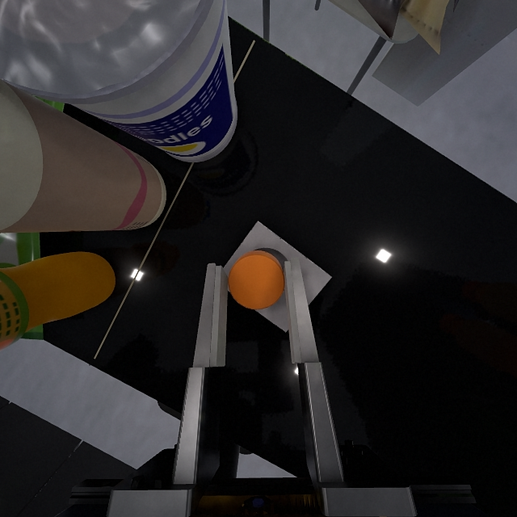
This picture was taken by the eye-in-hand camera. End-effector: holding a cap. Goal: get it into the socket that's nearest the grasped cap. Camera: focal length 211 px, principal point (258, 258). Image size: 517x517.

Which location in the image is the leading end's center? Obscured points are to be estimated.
(257, 275)
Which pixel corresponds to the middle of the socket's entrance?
(265, 273)
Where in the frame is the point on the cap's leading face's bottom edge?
(257, 300)
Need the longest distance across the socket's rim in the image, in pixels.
52 px
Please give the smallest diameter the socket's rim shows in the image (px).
50 px
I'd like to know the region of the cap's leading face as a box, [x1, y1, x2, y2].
[232, 250, 283, 300]
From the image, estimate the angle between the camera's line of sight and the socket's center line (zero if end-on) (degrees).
13°
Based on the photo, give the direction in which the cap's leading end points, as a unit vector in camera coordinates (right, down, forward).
[0.04, -0.15, 0.99]
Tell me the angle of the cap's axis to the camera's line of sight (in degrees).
13°
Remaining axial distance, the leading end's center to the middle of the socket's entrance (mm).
Can't tell exactly from nearly end-on: about 9 to 25 mm. A look from the side would help.
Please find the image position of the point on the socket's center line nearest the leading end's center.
(265, 277)
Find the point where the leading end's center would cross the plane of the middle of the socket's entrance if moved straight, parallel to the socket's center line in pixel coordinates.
(258, 271)
